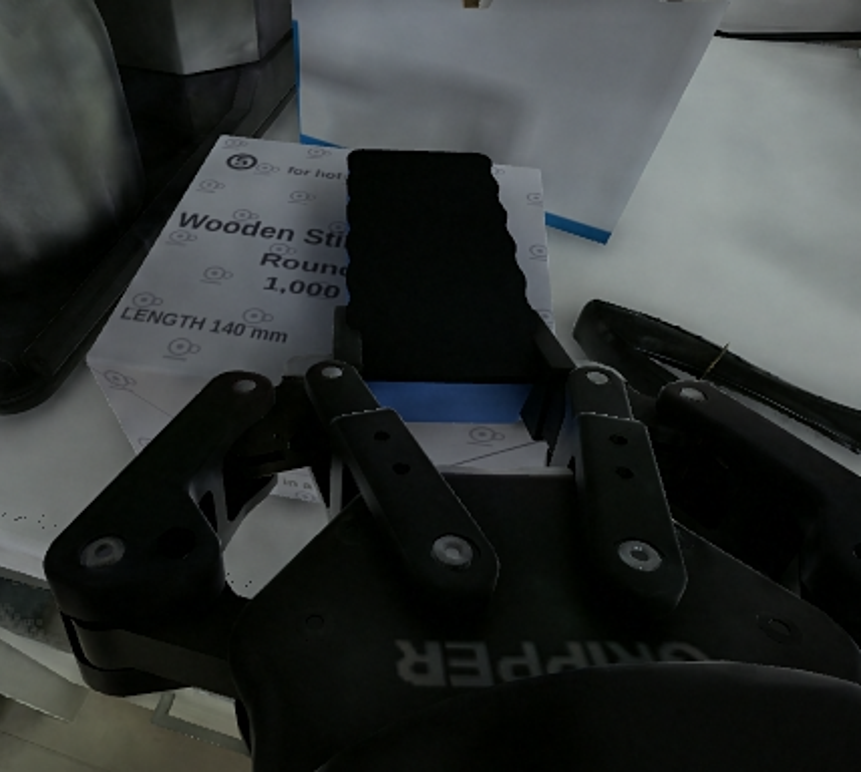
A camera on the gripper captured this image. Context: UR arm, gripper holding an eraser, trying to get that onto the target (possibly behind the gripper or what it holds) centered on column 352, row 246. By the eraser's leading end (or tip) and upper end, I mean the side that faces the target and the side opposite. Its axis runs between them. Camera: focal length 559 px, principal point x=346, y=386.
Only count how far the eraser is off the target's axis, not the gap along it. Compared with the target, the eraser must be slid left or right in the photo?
Left
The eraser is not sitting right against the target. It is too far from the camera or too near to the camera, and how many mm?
Too near to the camera, by 25.3 mm.
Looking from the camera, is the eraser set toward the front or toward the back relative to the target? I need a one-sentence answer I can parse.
It is set toward the front.
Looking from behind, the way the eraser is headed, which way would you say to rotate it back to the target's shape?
Clockwise.
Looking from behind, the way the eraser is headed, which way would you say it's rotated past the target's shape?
Counterclockwise.
